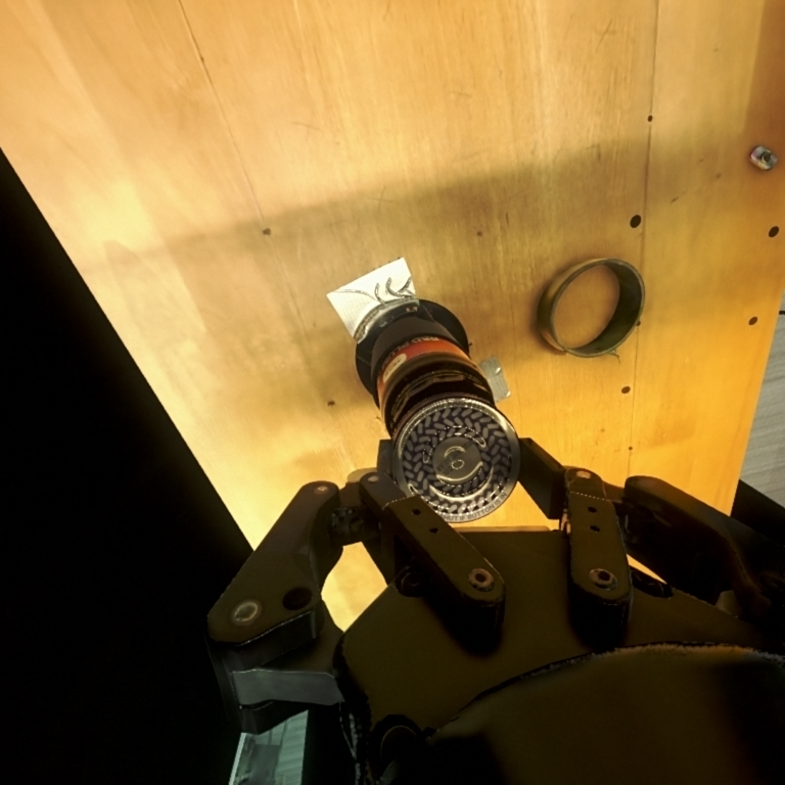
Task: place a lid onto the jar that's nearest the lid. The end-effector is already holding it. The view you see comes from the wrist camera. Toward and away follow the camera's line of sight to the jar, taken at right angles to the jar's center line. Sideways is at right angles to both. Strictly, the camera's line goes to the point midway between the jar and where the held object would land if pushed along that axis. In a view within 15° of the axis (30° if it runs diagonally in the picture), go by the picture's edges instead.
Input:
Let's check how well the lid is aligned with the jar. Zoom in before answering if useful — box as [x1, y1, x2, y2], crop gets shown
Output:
[340, 370, 540, 570]
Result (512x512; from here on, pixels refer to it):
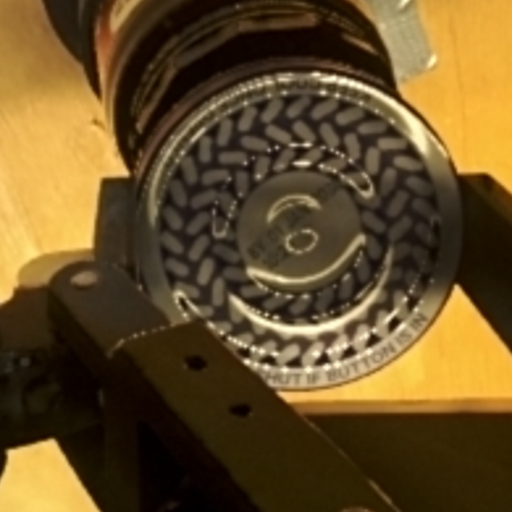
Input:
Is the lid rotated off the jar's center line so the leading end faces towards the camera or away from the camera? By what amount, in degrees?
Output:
17° away
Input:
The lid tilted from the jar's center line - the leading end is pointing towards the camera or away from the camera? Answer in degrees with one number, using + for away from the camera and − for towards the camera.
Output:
17
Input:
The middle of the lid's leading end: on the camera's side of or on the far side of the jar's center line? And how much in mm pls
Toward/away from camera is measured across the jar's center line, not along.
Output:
6.4 mm to the far side
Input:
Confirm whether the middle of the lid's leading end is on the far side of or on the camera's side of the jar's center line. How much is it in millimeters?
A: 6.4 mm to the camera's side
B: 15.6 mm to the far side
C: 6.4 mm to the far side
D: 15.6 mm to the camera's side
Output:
C
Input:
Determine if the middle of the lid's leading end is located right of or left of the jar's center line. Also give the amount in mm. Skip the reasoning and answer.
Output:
3.1 mm left
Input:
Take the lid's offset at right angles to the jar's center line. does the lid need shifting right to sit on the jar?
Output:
yes
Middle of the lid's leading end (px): (290, 218)
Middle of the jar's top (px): (275, 153)
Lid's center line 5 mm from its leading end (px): (295, 226)
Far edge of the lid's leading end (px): (359, 357)
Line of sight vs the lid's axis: 21°
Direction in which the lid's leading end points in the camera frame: [-0.01, -0.10, 0.99]
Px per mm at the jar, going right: 4.7
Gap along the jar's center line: 14.2 mm
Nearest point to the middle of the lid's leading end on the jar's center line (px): (293, 188)
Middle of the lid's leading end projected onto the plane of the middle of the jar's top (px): (273, 181)
